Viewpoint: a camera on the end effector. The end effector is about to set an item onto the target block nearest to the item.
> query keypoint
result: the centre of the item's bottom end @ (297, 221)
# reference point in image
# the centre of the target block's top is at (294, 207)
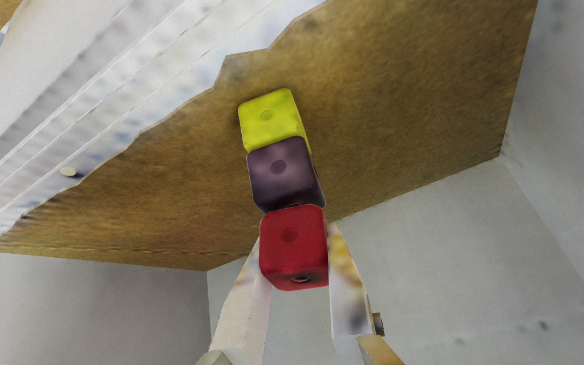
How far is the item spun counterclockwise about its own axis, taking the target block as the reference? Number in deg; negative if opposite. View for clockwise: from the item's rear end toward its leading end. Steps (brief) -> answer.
Across its leading end, its midline runs from (269, 226) to (325, 215)
Matched to the target block, that would run from (270, 226) to (325, 215)
So it's rolled about 1° clockwise
Answer: -1

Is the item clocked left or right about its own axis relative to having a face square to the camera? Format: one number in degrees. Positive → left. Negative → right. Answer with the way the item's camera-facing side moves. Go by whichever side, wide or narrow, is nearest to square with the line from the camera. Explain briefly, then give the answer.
Across its leading end, its midline runs from (269, 226) to (325, 215)
Square to the camera, that would run from (268, 222) to (326, 219)
So it's rolled about 14° left
Answer: 14

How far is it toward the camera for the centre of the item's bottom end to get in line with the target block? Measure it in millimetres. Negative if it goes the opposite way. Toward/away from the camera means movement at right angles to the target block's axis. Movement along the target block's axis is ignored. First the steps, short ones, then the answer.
Leading end at (297, 221), target block at (294, 207)
Gap along the axis ≈ 7.5 mm
Pushed straight on, it lands at (294, 209)
Its miss has a component of 1.3 px away from the camera
Scale that way ≈ 0.69 px/mm
Offset = 1.3 / 0.69 = 1.9 mm
Answer: 1.9

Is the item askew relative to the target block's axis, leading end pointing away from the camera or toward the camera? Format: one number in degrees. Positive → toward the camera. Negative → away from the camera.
-11

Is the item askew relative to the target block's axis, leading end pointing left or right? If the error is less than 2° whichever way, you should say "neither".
Right
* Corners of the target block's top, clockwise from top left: (255, 206), (316, 186), (327, 208), (275, 225)
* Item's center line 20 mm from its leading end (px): (299, 254)
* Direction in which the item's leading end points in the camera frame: [-0.04, -0.78, 0.63]
